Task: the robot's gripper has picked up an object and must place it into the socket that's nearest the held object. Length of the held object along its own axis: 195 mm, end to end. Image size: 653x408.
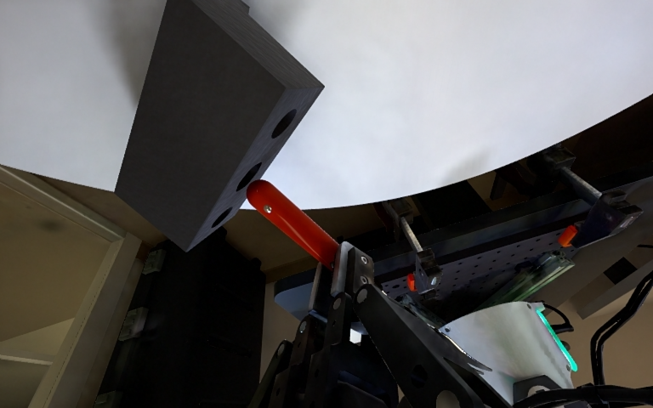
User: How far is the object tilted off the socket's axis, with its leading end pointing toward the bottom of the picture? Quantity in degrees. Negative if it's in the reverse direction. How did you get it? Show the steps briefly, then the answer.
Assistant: Leading end at (249, 184)
50 mm back along its center line: (314, 239)
If it were straight, that would be at (313, 240)
The difference has a component of 0.3 px toward the top of the picture
At about 1.69 px/mm, that's 0.3 / 1.69 = 0.2 mm
Its rear end leans asin(0.2 / 50) = 0° that way
=> 0
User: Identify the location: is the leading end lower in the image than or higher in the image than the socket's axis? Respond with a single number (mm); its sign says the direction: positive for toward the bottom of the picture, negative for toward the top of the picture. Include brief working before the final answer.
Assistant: Leading end at (249, 184), socket at (248, 177)
Gap along the axis ≈ 2.8 mm
Pushed straight in, it lands at (246, 181)
Its miss has a component of 5.0 px toward the bottom of the picture
Scale that way ≈ 1.74 px/mm
Offset = 5.0 / 1.74 = 2.9 mm
=> 2.9
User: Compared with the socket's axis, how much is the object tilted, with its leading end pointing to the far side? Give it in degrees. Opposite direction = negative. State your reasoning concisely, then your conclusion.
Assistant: If it were straight, the object would be seen about 79° from end-on
It's seen about 79° from end-on
Its rear end leans 79 - 79 = 0°
=> 0
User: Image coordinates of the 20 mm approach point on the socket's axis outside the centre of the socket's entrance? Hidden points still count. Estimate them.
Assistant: (275, 200)
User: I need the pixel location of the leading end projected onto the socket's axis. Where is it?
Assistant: (252, 180)
